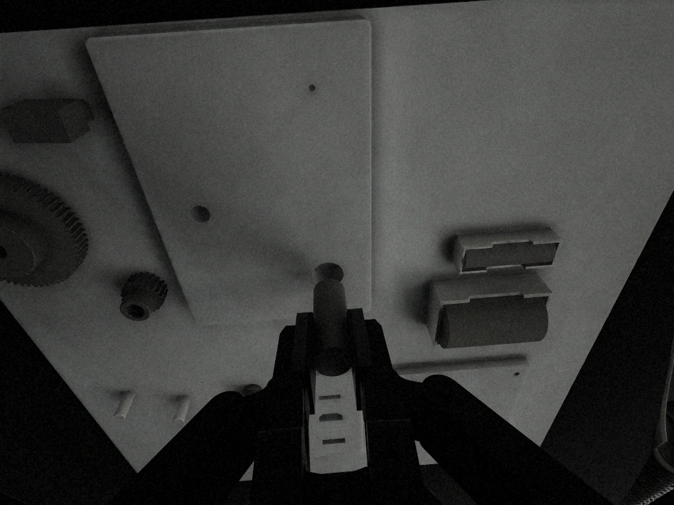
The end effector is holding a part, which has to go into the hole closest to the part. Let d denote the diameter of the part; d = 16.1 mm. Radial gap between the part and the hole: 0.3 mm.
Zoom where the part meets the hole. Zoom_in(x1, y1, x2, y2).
zoom_in(210, 210, 410, 410)
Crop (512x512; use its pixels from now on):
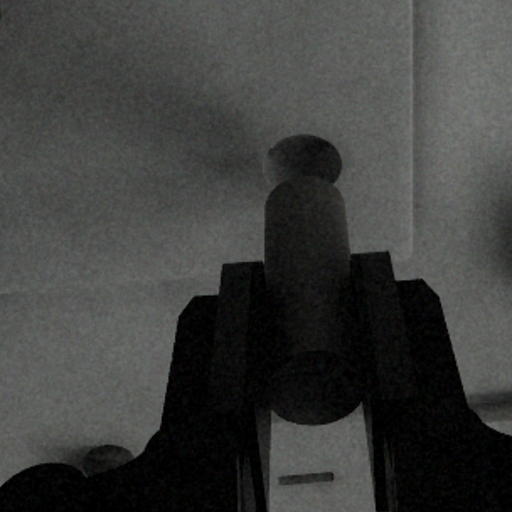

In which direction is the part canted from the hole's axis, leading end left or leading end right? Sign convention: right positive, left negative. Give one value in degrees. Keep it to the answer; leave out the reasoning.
0

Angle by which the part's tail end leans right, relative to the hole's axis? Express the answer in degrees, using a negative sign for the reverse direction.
0

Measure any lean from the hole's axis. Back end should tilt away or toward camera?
away

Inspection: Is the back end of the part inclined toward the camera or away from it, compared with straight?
The back end is inclined 6° toward the camera.

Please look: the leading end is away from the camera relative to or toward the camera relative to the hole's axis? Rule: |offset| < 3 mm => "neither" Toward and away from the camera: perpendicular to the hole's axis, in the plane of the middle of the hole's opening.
neither

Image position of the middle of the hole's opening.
(302, 166)

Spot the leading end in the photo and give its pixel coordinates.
(305, 208)

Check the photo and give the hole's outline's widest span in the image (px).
78 px

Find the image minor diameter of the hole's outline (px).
60 px

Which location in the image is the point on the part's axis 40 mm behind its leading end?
(312, 349)

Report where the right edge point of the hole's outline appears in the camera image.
(341, 164)

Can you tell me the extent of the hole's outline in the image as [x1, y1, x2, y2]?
[263, 135, 341, 196]

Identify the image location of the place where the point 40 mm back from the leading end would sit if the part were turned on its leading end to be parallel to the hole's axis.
(315, 367)

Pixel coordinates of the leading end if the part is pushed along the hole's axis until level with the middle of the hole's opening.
(302, 159)

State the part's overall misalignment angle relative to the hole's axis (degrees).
6 degrees
